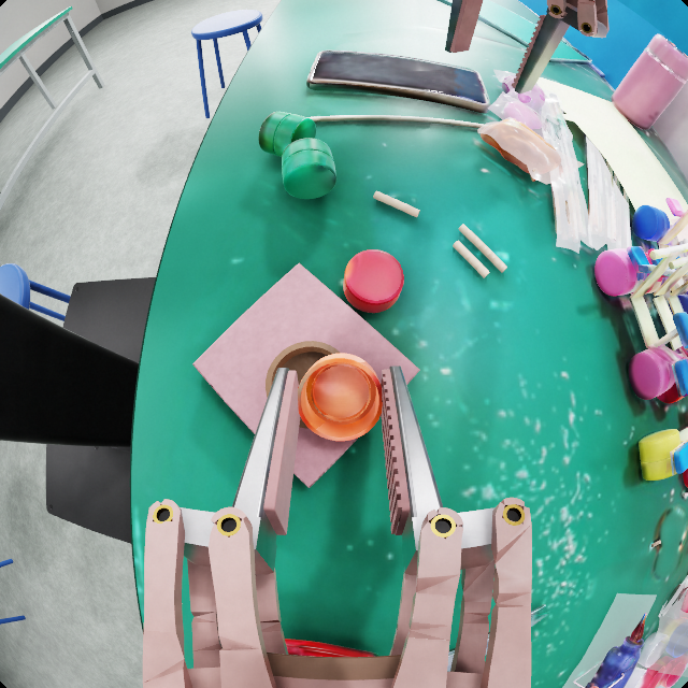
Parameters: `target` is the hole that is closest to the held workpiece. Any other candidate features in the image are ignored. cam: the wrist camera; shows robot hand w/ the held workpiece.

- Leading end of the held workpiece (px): (341, 391)
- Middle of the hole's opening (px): (309, 383)
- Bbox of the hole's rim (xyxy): [271, 346, 347, 422]
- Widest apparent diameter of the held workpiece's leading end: 77 px
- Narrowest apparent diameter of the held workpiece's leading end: 74 px
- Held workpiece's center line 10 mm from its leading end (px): (341, 397)
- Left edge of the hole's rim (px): (271, 382)
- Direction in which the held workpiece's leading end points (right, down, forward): [0.00, -0.10, 1.00]
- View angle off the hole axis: 10 degrees

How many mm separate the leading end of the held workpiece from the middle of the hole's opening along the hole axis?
Hard to tell from nearly end-on: roughly 0 to 12 mm. A side view would help.
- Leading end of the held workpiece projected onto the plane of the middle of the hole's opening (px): (341, 393)

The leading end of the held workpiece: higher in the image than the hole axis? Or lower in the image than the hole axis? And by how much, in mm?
4.2 mm lower

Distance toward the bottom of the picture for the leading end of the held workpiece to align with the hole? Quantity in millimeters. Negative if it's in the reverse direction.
-4.2

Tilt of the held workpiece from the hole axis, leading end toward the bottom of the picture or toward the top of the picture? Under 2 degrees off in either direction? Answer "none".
Up

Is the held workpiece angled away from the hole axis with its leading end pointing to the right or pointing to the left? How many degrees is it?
1 degree right
